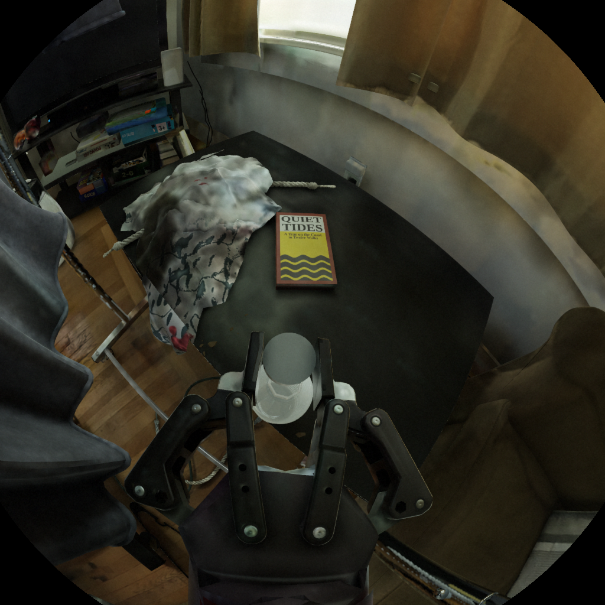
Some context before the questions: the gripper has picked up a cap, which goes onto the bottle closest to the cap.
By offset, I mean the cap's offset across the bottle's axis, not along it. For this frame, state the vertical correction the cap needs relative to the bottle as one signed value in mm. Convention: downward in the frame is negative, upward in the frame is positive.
-7.0 mm

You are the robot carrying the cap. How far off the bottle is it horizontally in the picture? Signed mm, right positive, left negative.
-1.4 mm

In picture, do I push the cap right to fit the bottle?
Yes

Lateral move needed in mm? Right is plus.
1.4 mm
